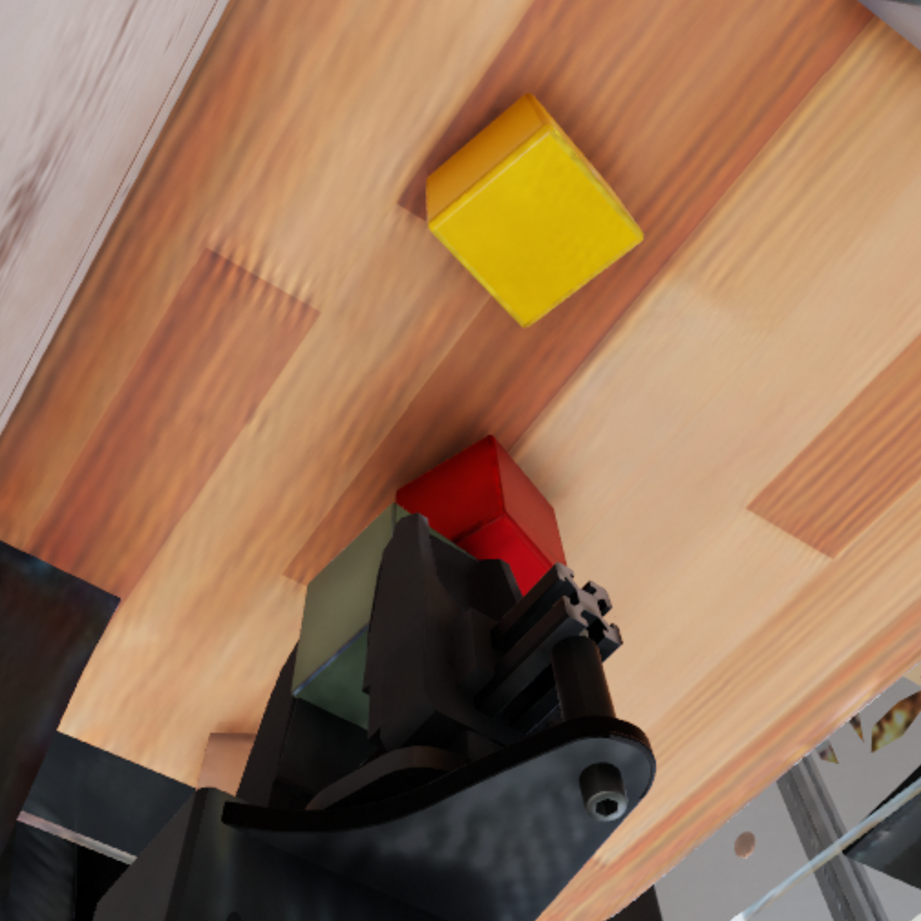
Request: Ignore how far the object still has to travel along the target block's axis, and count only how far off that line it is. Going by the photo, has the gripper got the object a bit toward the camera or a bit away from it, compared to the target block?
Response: A bit toward the camera, 7 mm.
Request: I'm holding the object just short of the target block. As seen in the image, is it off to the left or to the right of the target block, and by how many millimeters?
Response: To the left, 18 mm
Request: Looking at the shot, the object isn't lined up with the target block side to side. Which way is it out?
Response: Left
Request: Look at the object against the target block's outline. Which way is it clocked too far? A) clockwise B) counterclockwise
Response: B
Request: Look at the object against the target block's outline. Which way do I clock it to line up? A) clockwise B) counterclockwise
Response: A
